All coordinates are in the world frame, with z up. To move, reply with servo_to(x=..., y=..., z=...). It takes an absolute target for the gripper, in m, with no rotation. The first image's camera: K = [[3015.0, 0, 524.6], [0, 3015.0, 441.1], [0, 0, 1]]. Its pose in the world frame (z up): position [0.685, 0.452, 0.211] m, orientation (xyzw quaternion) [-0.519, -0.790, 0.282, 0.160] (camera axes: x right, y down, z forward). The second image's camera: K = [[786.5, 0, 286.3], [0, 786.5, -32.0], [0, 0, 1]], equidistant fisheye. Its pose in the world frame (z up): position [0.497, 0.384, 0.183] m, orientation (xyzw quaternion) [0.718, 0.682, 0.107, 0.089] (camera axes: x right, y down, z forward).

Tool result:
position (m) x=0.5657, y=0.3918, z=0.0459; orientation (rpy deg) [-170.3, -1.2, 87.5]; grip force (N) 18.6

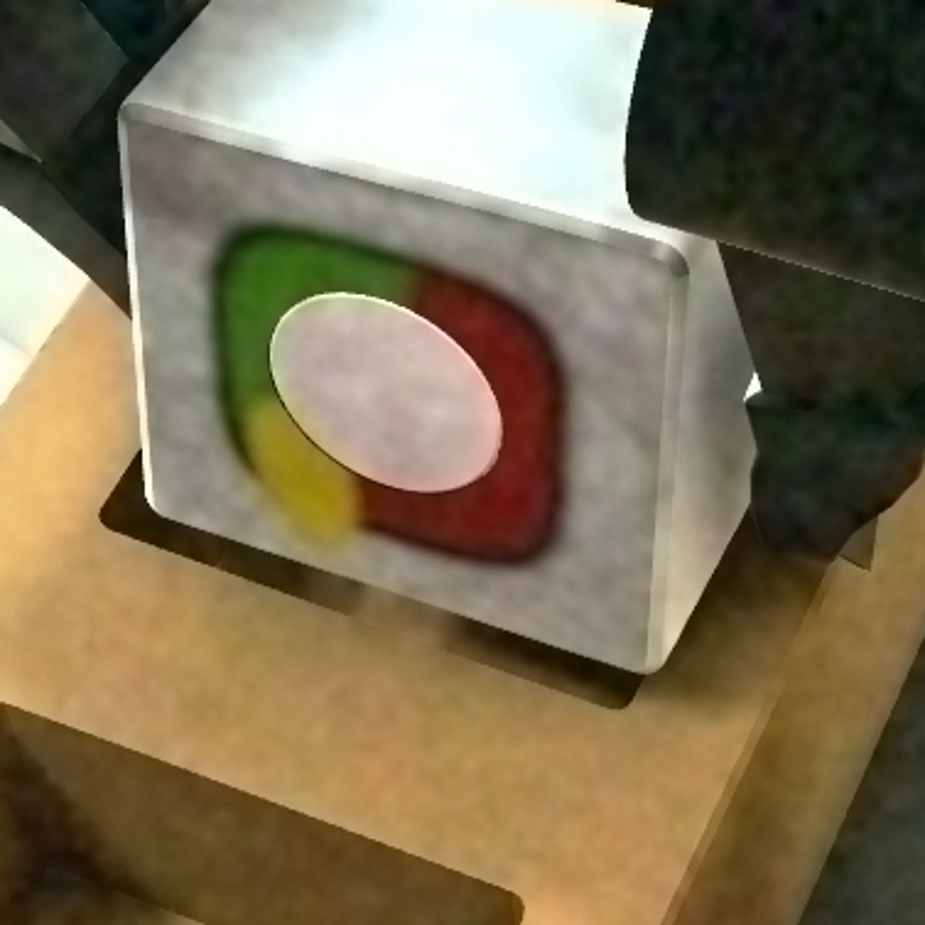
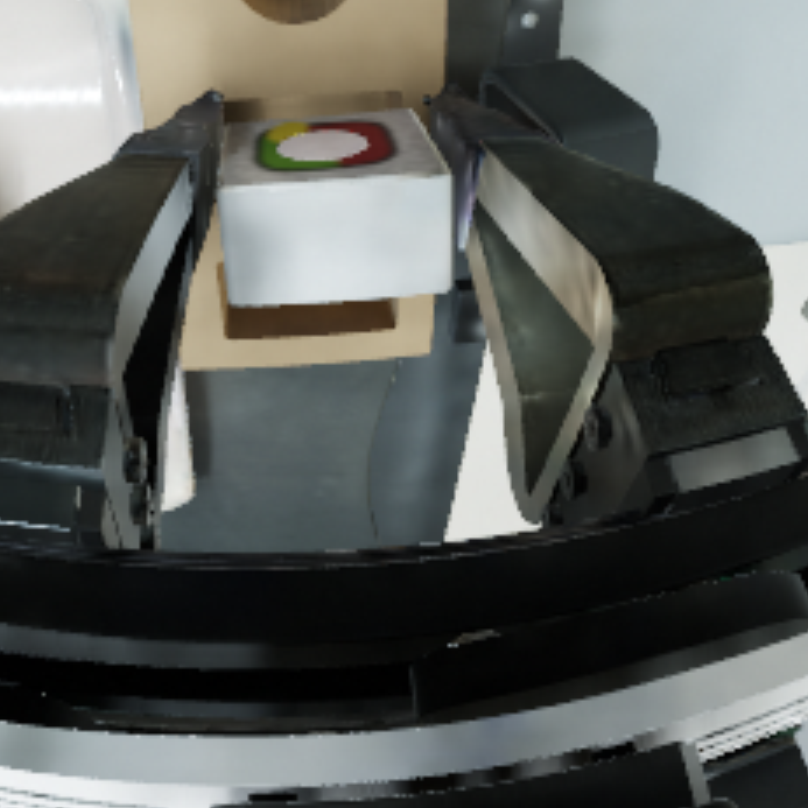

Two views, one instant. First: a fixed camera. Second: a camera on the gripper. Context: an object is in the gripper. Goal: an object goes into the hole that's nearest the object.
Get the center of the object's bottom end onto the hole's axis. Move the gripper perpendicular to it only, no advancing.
servo_to(x=0.5637, y=0.3882, z=0.0459)
